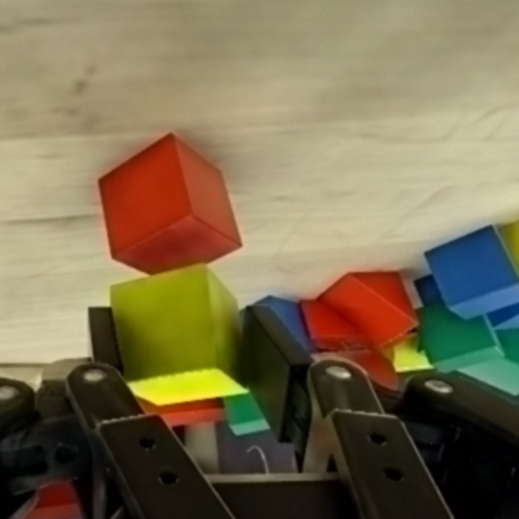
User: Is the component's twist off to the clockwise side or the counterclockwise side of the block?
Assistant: clockwise

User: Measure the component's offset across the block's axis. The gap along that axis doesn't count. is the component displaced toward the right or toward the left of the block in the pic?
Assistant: toward the left

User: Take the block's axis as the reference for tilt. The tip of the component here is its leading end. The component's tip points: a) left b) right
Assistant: b

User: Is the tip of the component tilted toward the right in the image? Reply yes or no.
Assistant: yes

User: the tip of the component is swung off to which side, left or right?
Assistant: right

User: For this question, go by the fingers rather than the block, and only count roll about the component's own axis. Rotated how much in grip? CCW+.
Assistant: +31°

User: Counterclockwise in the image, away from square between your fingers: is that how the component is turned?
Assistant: Yes
